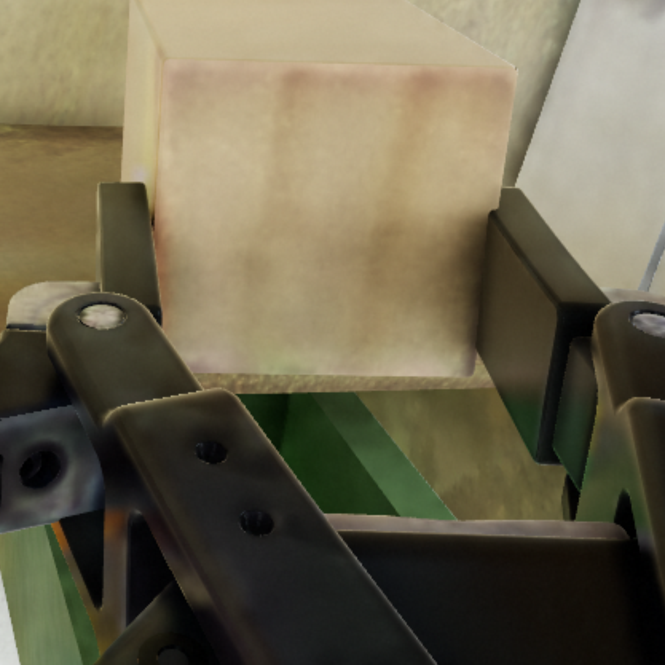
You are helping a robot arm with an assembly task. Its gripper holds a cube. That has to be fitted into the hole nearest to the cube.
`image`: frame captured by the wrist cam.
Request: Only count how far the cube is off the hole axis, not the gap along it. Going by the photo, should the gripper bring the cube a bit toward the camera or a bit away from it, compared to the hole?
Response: A bit away from the camera, 4.4 mm.

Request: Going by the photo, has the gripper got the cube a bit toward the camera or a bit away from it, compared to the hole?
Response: A bit toward the camera, 4.4 mm.

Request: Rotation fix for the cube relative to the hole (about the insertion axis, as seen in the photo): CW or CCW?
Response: CCW

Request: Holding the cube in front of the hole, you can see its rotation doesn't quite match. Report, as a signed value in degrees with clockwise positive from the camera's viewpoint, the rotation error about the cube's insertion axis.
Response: +10 degrees

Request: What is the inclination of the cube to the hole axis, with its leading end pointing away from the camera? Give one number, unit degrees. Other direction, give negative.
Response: 0
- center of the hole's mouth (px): [222, 452]
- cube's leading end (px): [273, 297]
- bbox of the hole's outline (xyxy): [58, 370, 420, 563]
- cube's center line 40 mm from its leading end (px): [295, 60]

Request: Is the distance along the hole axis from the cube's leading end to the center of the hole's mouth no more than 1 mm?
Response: no
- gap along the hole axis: 33.5 mm
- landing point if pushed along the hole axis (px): [246, 472]
